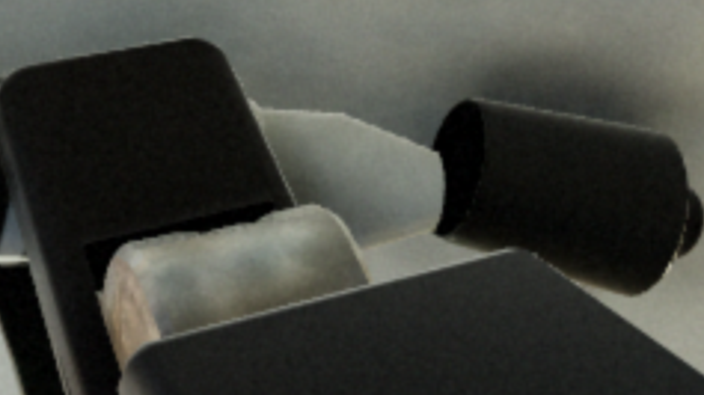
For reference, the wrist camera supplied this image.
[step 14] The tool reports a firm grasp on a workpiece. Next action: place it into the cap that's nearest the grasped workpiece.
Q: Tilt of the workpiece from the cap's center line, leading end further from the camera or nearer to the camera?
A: nearer
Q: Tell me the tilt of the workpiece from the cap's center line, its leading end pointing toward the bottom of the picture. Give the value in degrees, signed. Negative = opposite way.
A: -10
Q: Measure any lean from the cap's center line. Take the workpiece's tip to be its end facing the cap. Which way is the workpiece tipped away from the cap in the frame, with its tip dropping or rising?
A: rising
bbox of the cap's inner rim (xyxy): [424, 100, 485, 235]
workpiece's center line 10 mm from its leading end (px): (337, 185)
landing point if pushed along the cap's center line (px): (470, 199)
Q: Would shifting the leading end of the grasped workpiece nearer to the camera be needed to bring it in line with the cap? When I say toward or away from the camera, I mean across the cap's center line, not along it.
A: no
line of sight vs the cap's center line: 67°
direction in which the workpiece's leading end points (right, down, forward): [0.97, 0.09, 0.22]
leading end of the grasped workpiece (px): (433, 190)
